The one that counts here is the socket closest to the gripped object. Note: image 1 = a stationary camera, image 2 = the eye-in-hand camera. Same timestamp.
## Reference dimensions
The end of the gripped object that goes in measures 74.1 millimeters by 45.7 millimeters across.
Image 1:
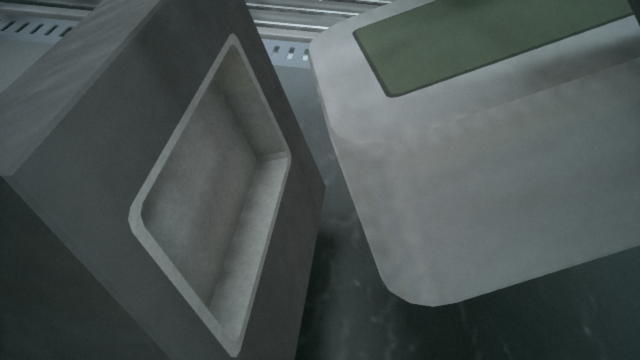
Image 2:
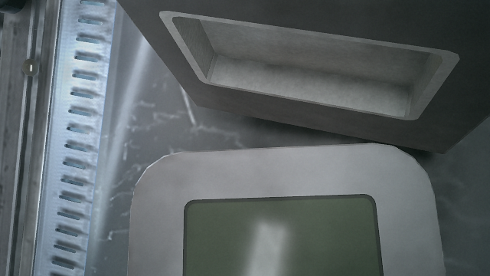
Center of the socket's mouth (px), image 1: (234, 178)
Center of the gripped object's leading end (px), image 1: (341, 158)
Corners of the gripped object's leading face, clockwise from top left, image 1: (303, 41), (347, 167), (388, 301), (330, 142)
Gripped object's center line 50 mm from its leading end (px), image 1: (532, 93)
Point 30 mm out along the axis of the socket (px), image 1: (338, 158)
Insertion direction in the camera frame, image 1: [-0.94, 0.17, 0.31]
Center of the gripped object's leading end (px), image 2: (277, 163)
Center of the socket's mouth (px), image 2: (299, 71)
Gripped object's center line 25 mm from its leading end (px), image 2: (280, 249)
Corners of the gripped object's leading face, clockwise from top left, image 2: (158, 150), (398, 139), (364, 173), (194, 180)
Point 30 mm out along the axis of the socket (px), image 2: (278, 161)
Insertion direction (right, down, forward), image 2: [0.25, -0.94, 0.24]
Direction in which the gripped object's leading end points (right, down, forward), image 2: [-0.02, -0.96, 0.27]
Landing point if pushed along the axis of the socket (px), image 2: (299, 72)
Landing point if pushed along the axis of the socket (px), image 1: (235, 178)

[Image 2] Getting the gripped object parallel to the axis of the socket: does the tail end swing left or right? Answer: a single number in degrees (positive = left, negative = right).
16

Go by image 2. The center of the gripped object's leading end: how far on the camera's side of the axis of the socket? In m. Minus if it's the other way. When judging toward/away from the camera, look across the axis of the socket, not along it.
-0.0002

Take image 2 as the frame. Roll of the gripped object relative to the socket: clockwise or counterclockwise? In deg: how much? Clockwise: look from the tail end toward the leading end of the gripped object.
Clockwise, 4°

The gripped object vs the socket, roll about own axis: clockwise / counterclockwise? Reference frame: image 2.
Clockwise

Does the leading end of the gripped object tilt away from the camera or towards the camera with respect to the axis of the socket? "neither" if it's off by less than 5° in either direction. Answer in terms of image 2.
neither

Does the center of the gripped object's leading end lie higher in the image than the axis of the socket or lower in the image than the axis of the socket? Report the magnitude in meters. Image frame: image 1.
Lower, 0.0002 m
